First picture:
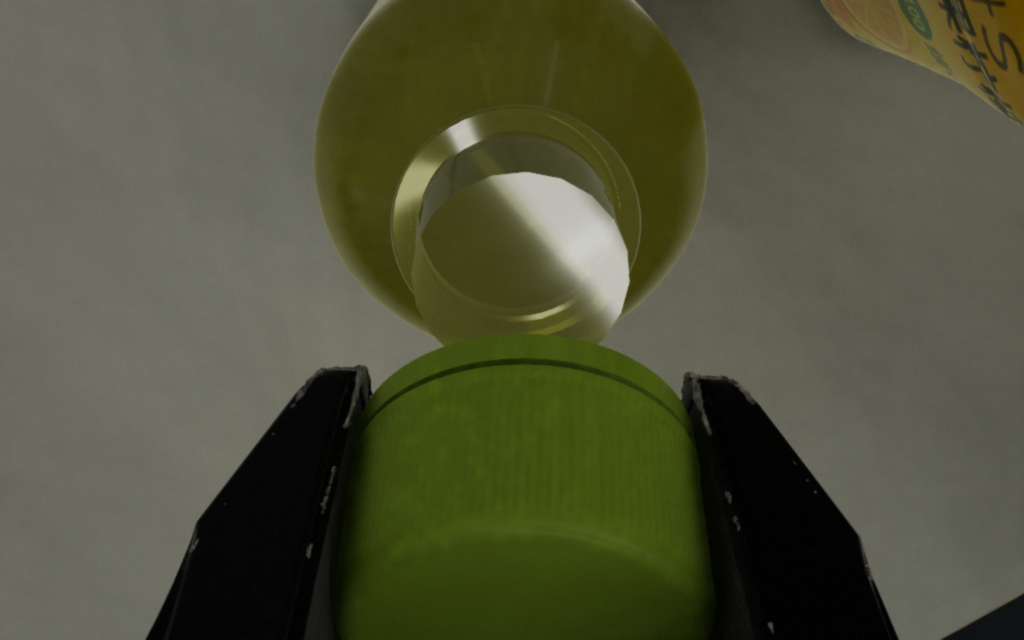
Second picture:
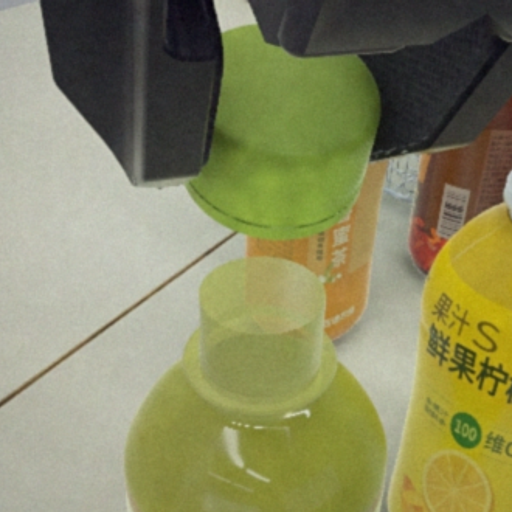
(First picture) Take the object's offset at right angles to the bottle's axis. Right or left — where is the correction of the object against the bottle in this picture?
Right
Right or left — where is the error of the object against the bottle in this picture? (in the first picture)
Left
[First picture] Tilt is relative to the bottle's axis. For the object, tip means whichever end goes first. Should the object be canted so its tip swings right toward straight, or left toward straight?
Left
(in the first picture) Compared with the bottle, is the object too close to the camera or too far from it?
Too far
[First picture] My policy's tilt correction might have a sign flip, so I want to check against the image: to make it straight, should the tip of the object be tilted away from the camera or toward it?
The tip should be tilted away from the camera.
